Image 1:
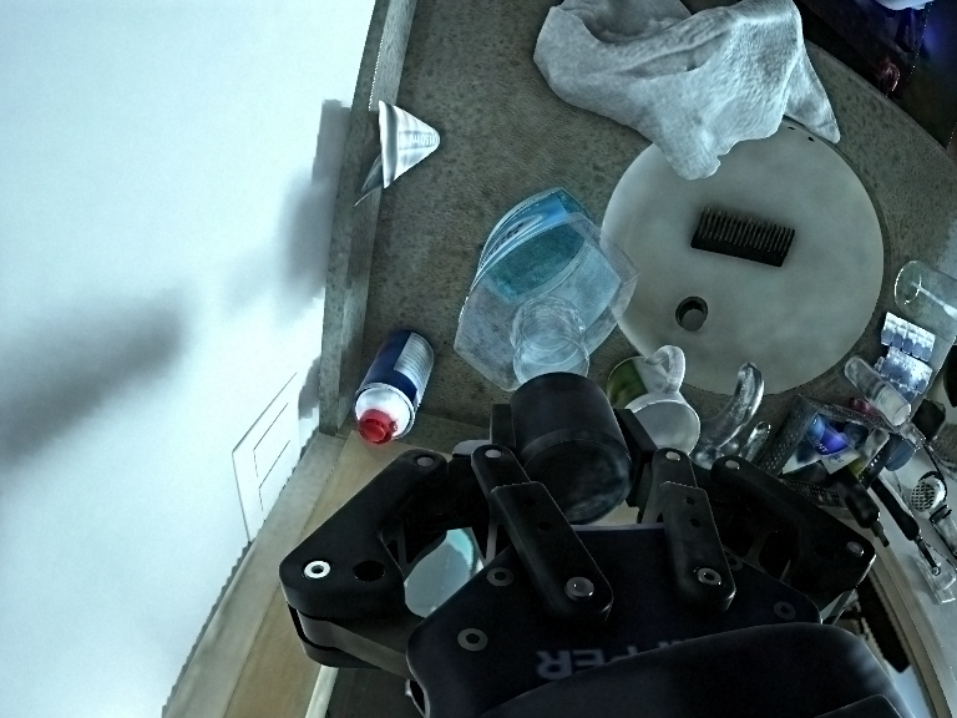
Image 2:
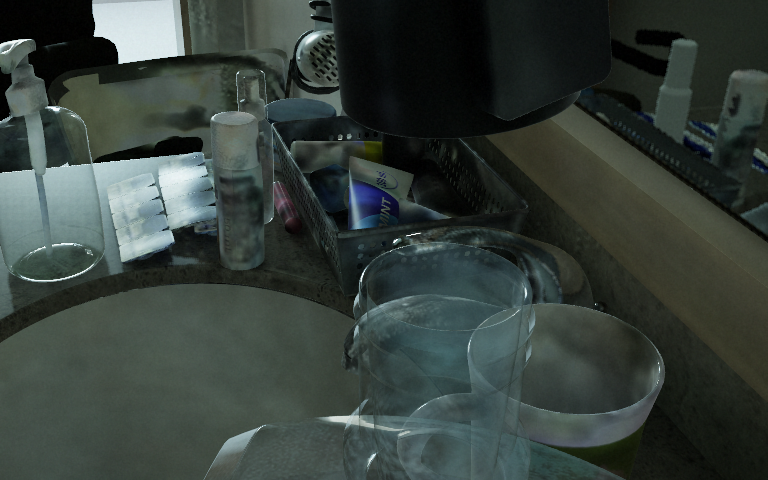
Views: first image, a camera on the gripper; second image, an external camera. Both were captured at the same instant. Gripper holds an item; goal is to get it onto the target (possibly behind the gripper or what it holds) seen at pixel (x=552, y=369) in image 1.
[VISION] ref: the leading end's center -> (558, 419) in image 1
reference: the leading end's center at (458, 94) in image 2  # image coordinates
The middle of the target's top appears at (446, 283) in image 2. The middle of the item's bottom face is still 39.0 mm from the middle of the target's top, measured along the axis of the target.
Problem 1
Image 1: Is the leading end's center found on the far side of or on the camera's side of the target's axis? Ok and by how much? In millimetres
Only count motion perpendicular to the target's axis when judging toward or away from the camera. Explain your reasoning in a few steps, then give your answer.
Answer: Image 1: leading end at (558, 419), target at (552, 369)
Image 2: leading end at (458, 94), target at (446, 283)
Let g be the gap along the axis, d the offset away from image 1's camera, and s the offset to the right in image 1
s ≈ 0.1 mm
In image 1 it looks 19.7 mm out along the axis: 0.5 g + 0.87 d = 19.7
In image 2 it looks 33.5 mm out along the axis: 0.86 g + 0.37 d + 0.36 s = 33.5
Solving: g = 38.8 mm, d = 0.4 mm
Answer: 0.4 mm to the far side
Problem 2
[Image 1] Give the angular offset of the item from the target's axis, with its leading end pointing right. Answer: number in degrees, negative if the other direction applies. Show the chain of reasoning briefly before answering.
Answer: Leading end at (558, 419)
30 mm back along its center line: (568, 463)
If it were straight, that would be at (563, 470)
The difference has a component of 6.0 px right
At about 2.94 px/mm, that's 6.0 / 2.94 = 2.0 mm
Its rear end leans asin(2.0 / 30) = 4° that way, so its leading end points left
Answer: -4
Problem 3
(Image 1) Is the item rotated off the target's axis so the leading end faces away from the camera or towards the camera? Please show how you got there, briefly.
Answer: If it were straight, the item would be seen about 36° from end-on
It's seen about 31° from end-on
Its rear end leans 36 - 31 = 5° towards the camera, so its leading end points away from the camera
Answer: away
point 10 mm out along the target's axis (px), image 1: (553, 380)
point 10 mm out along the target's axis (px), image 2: (448, 238)
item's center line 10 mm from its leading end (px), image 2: (454, 38)
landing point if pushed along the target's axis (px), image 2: (446, 282)
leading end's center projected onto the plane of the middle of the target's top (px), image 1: (552, 370)
